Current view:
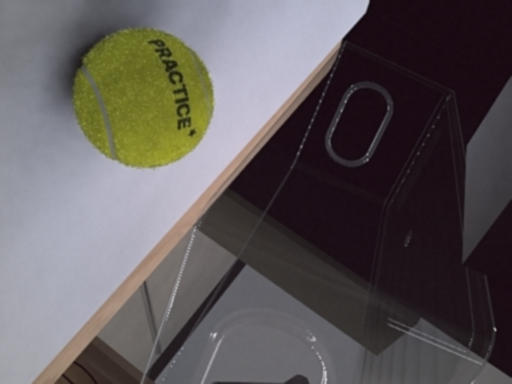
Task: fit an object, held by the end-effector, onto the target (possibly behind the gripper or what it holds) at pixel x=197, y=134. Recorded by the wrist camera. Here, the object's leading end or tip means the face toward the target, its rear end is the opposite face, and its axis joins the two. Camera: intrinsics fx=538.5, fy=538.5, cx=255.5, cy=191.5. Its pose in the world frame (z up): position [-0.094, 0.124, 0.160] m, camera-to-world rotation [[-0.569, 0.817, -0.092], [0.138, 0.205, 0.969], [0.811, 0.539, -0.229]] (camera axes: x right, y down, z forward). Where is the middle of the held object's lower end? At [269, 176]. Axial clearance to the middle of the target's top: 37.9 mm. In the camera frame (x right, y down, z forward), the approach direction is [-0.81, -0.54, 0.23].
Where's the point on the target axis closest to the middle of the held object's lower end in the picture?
[262, 177]

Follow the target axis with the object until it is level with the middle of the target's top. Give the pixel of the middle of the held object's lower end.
[206, 135]

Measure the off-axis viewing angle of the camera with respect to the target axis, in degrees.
68°

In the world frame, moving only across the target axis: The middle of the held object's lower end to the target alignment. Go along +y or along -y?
-y

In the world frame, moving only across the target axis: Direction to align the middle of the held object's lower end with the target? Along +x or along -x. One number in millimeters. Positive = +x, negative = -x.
3.5

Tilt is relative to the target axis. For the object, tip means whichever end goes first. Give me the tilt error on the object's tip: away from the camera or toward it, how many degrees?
Toward the camera, 8°

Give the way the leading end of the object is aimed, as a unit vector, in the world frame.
[0.17, -0.12, -0.98]

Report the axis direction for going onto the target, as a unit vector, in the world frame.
[0.00, 0.00, -1.00]

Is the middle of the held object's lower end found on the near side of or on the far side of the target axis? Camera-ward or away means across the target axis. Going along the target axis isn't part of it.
Far side

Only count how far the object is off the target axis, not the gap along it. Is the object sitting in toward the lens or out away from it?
out
